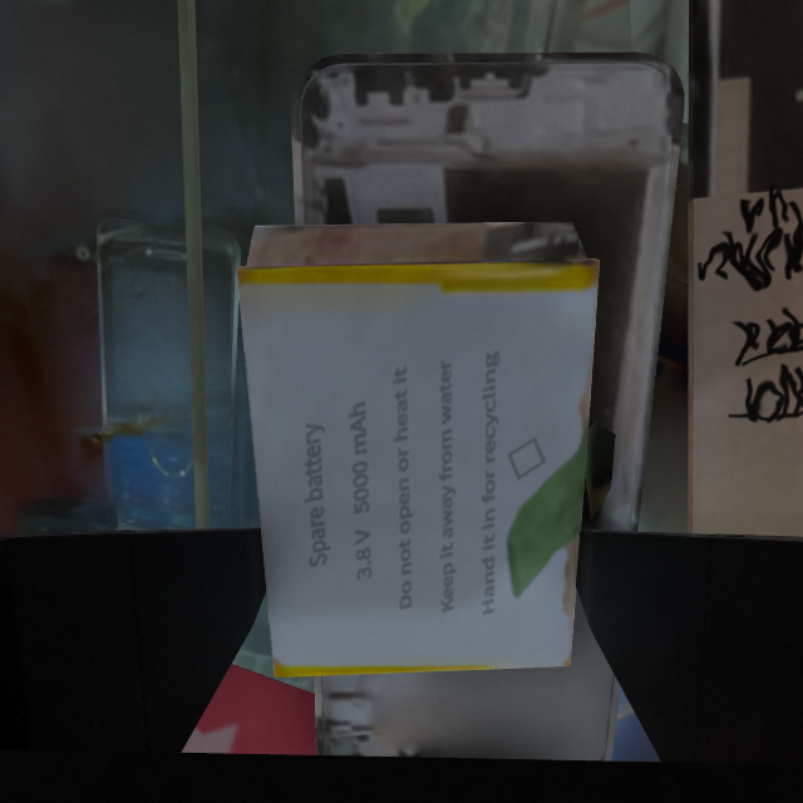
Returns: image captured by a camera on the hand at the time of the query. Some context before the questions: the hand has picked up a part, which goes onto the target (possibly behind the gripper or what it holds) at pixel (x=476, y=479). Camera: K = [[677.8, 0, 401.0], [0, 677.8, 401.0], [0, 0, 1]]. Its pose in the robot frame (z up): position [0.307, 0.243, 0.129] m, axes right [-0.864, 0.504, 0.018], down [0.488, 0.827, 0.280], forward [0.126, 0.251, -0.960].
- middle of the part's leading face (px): [420, 466]
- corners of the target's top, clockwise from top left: [285, 48], [694, 50], [612, 788], [316, 792]
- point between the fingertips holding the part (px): [429, 548]
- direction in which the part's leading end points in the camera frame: [-0.01, -0.32, 0.95]
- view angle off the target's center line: 24.0°
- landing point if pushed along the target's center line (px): [419, 459]

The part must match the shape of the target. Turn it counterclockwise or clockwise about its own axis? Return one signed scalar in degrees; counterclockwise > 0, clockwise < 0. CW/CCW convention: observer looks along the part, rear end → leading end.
-1.1

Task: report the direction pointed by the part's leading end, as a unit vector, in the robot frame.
[-0.03, -0.03, -1.00]

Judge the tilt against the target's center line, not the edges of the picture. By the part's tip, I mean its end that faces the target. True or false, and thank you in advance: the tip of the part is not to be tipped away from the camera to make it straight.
False

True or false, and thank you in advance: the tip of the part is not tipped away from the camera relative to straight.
True

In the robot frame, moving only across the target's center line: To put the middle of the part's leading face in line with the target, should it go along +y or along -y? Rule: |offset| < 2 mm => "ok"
+y

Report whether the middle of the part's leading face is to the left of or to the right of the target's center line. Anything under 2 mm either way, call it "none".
left

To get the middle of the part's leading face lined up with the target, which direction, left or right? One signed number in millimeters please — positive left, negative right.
-10.0

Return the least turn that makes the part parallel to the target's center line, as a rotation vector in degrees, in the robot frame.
[2, -1, 0]

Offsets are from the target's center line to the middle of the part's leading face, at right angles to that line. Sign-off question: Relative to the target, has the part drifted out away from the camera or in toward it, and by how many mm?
In toward the camera, 6.5 mm
